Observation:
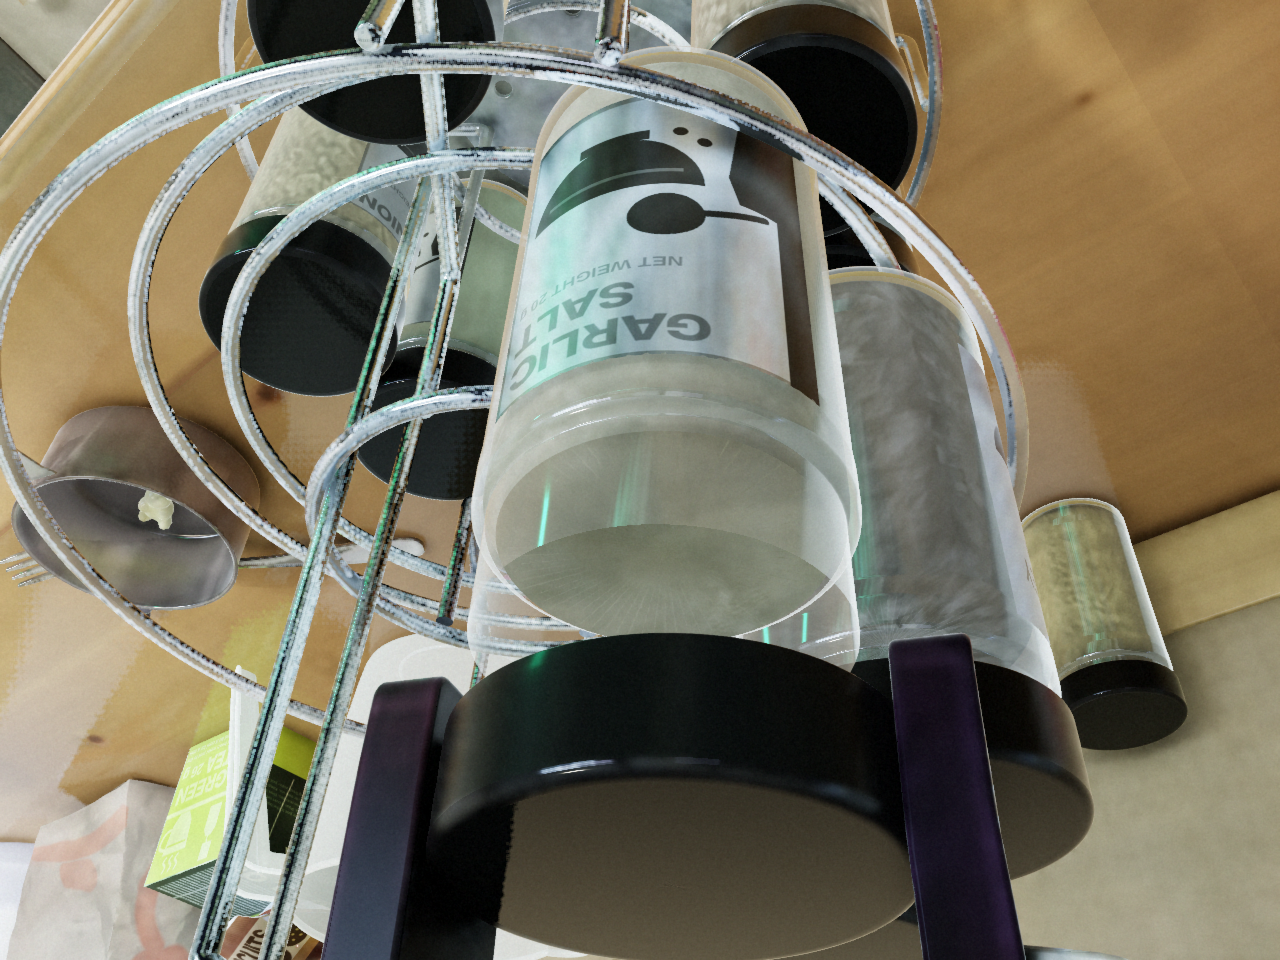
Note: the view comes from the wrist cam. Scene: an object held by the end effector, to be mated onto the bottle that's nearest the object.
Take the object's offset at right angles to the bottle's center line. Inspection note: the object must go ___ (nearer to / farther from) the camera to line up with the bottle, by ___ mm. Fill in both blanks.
Nearer to, 2 mm
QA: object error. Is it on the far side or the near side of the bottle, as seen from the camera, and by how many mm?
Far side, 2 mm
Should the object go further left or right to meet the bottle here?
left
